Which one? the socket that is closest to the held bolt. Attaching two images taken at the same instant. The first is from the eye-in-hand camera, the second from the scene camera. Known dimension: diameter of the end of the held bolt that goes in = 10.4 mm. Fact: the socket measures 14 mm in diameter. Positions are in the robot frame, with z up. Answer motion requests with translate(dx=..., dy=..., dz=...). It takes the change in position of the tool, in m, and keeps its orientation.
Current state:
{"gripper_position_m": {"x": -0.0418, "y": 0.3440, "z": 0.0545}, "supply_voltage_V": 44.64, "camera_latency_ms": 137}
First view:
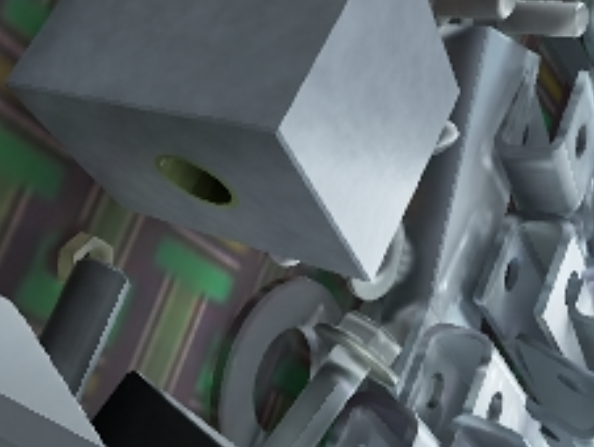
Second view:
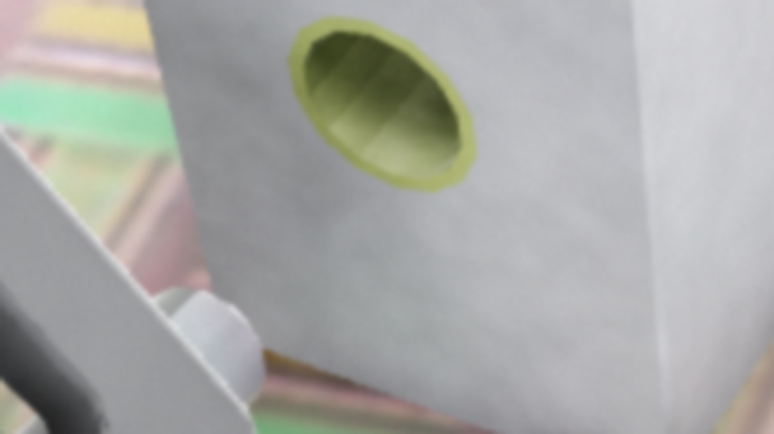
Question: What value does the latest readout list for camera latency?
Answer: 137 ms

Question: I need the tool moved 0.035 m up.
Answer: translate(dx=0.0000, dy=0.0000, dz=0.0350)
